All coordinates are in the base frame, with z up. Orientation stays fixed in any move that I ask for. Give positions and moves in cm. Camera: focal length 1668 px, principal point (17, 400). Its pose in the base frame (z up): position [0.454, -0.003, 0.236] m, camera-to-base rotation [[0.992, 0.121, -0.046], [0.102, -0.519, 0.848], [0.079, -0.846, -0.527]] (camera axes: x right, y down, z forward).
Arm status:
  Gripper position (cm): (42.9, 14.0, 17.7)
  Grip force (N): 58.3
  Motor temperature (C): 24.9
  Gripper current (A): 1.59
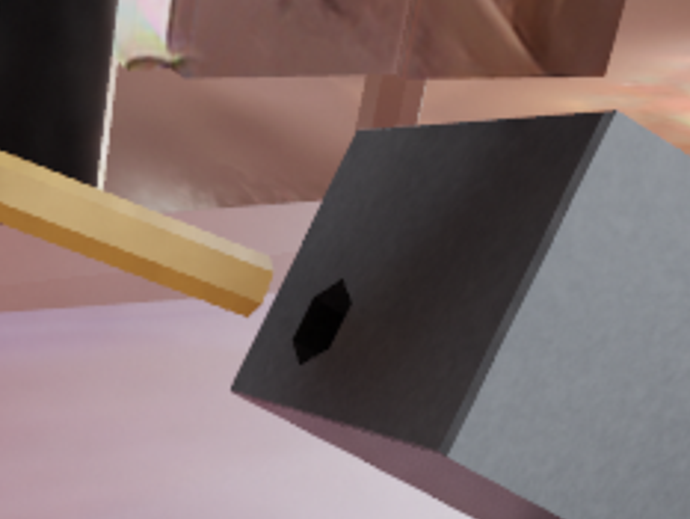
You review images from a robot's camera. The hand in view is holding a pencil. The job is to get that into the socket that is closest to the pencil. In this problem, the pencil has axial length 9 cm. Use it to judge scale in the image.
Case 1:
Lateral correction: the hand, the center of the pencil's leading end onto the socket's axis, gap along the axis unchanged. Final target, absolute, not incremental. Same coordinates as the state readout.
(42.9, 14.0, 17.7)
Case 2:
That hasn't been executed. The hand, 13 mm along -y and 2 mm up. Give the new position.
(42.9, 12.7, 17.9)
